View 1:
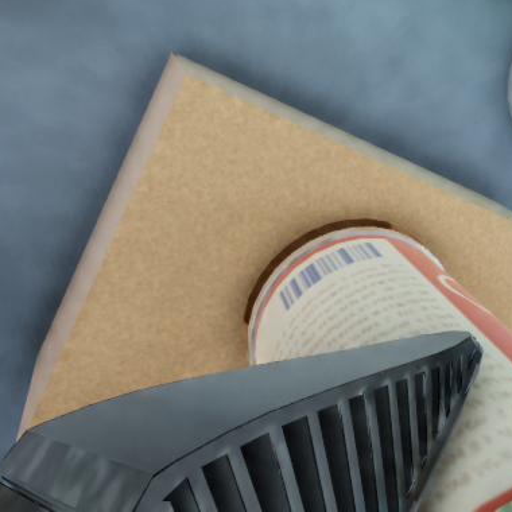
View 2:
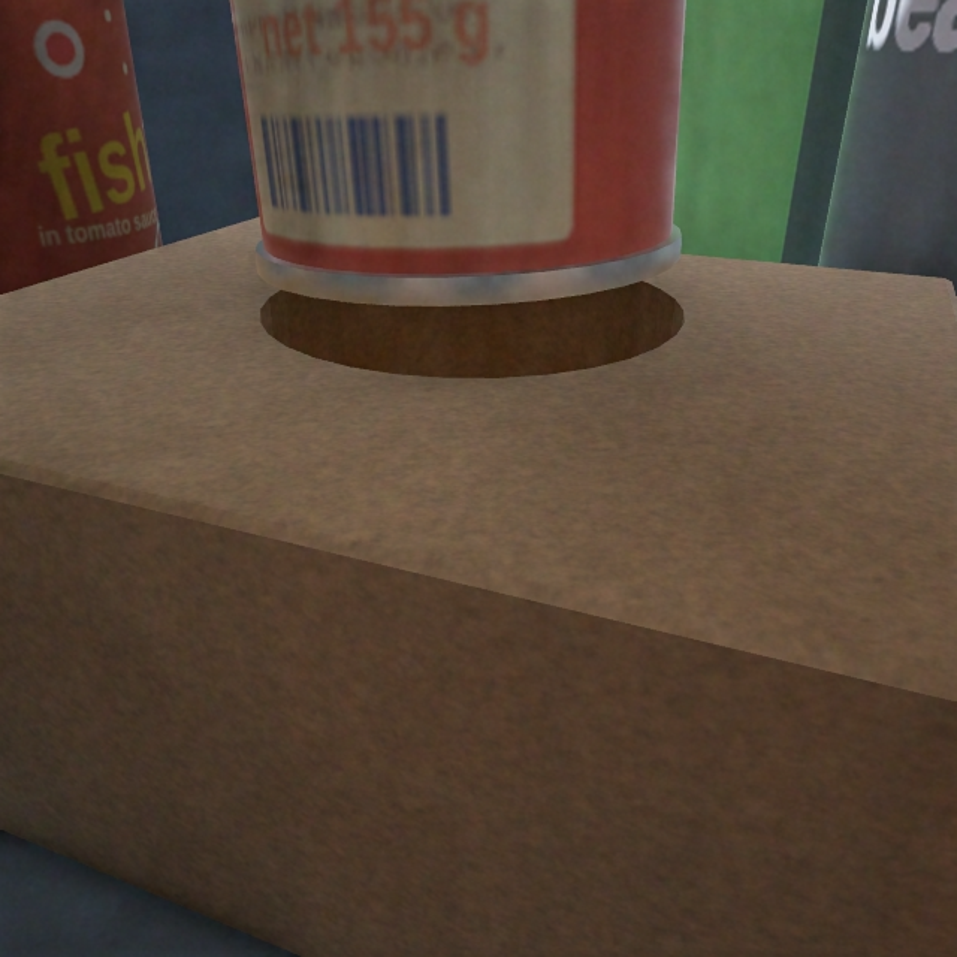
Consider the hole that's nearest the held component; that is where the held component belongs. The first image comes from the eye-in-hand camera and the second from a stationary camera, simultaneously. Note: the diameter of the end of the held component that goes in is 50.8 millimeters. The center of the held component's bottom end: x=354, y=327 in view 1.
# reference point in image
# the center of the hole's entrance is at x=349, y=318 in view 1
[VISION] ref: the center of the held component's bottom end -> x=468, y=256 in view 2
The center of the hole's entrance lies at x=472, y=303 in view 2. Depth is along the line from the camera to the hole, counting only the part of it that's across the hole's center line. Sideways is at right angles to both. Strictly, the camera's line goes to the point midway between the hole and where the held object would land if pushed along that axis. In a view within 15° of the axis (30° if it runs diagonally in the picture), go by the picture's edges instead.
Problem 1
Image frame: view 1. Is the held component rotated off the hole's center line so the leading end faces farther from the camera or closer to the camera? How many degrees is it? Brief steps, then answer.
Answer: If it were straight, the held component would be seen about 35° from end-on
It's seen about 32° from end-on
Its back end leans 35 - 32 = 3° closer to the camera, so its leading end points farther from the camera
Final answer: Farther, 3°
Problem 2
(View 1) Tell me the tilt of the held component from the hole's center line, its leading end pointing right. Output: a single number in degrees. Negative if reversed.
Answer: 1
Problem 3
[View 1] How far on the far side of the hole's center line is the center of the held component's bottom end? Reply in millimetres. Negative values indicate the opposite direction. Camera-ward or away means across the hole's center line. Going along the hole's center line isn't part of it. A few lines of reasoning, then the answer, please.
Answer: View 1: leading end at x=354, y=327, hole at x=349, y=318
View 2: leading end at x=468, y=256, hole at x=472, y=303
Let g be the gap along the axis, d the offset away from view 1's camera, and s the offset to the right in view 1
s ≈ -0.1 mm
In view 1 it looks 2.6 mm out along the axis: 0.56 g + 0.83 d = 2.6
In view 2 it looks 5.7 mm out along the axis: 0.96 g - 0.23 d + 0.15 s = 5.7
Solving: g = 5.8 mm, d = -0.8 mm
Final answer: -0.8
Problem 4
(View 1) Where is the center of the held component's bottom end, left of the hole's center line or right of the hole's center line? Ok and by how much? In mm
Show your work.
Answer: Leading end at x=354, y=327, hole at x=349, y=318
Gap along the axis ≈ 5.8 mm
Pushed straight in, it lands at x=347, y=316
Its miss has a component of 0.3 px left
Scale that way ≈ 4.08 px/mm
Offset = 0.3 / 4.08 = 0.1 mm
Final answer: Left, 0.1 mm
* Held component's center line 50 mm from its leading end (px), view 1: x=440, y=463
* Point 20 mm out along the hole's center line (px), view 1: x=377, y=361
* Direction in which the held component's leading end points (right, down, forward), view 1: [-0.32, -0.25, 0.92]
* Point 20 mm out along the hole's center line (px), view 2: x=472, y=133
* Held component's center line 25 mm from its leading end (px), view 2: x=459, y=28
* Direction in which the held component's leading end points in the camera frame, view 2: [0.03, 0.91, 0.42]
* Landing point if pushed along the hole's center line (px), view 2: x=468, y=302
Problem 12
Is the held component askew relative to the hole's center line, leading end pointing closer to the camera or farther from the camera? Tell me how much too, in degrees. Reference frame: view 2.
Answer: Closer, 2°
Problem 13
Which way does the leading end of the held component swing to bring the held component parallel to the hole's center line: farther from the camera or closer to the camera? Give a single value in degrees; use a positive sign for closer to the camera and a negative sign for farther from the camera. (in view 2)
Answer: -2
